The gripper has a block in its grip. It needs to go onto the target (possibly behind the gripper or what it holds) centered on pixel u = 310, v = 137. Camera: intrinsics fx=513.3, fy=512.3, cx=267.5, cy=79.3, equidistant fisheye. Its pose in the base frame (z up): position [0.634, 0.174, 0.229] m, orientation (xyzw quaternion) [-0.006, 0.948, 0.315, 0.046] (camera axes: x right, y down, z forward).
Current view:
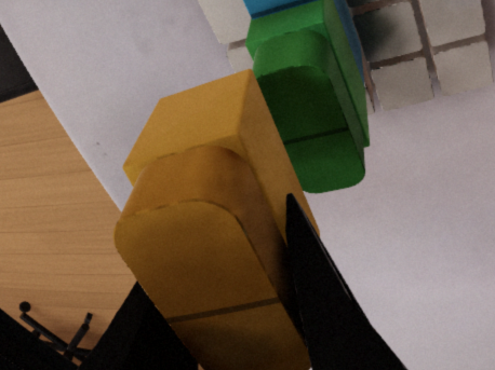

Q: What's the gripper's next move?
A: Swing the block's rear end 14 deg away from the camera, pivoting on its leading end. Shift the block 20 mm right and 4 mm away from the camera. Then push it straight on.
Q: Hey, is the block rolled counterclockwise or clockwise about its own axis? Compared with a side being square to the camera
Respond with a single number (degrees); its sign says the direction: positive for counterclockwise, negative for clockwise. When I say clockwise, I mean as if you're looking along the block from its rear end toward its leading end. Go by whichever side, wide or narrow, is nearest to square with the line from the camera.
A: 30
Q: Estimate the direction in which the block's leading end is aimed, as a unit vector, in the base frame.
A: [0.04, 0.24, -0.97]
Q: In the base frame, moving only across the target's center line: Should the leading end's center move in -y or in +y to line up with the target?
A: +y
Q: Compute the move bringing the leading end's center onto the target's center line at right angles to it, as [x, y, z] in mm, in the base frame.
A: [-19.9, 5.7, 0.0]
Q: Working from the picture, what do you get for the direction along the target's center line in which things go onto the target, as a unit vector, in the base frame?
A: [0.00, 0.00, -1.00]
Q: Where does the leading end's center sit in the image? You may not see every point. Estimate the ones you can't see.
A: (243, 170)
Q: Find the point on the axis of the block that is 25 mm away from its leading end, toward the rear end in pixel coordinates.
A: (235, 221)
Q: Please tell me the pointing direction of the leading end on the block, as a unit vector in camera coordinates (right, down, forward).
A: [0.05, -0.38, 0.92]
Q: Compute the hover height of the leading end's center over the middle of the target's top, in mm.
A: 23
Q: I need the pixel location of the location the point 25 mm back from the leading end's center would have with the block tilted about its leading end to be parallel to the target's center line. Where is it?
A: (232, 236)
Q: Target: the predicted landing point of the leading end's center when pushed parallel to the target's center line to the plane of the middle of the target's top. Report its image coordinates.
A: (252, 122)
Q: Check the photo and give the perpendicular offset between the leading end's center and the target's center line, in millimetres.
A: 21
